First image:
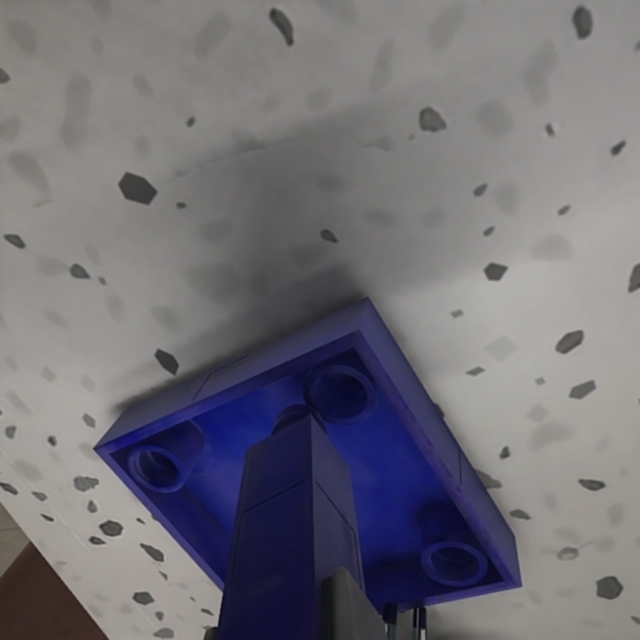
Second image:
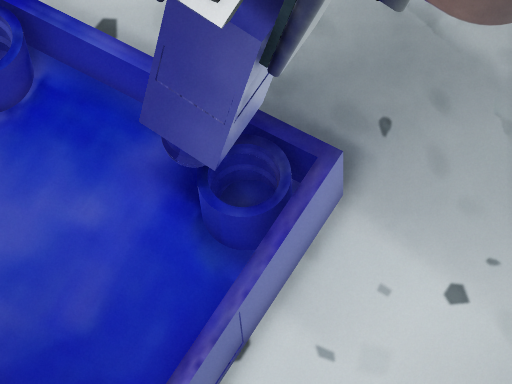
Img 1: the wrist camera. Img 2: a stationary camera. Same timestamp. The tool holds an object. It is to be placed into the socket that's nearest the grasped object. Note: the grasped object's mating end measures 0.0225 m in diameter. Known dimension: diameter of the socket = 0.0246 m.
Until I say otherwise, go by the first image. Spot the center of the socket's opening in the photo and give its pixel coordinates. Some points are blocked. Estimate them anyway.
(339, 396)
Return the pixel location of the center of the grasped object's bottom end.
(298, 422)
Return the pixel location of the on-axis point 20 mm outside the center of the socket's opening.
(331, 425)
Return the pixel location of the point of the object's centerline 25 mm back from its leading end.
(298, 457)
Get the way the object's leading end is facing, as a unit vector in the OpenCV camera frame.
[-0.03, -0.38, 0.93]
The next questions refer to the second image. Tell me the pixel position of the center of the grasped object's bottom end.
(192, 140)
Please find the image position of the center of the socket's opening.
(243, 175)
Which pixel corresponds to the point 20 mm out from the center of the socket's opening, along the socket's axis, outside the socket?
(240, 145)
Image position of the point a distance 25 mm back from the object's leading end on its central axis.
(201, 112)
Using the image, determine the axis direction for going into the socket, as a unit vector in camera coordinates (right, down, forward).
[0.04, 0.48, 0.88]
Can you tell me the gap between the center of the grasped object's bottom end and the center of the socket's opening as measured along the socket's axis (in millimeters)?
7.8 mm
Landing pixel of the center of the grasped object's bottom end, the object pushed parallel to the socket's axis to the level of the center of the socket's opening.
(193, 151)
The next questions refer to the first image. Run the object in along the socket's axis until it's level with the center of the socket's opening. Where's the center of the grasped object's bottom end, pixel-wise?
(302, 412)
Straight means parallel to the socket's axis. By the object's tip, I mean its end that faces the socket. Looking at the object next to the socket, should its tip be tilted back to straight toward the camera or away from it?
Its tip should be tilted back toward the camera.
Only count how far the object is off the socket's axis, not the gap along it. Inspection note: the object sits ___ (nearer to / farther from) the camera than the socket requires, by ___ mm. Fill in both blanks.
Farther from, 14.9 mm
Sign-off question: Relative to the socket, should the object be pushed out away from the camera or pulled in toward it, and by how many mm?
In toward the camera, 14.9 mm
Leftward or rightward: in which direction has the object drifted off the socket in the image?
Leftward
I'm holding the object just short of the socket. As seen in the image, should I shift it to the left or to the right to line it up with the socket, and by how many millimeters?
To the right, 13.2 mm
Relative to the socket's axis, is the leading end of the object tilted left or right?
left
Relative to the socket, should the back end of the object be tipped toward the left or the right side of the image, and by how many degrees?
Toward the left side, 11 degrees
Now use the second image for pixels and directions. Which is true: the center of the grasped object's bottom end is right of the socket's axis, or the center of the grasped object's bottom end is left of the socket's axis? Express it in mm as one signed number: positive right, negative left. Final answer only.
-16.1
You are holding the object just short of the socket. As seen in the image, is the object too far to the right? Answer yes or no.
No
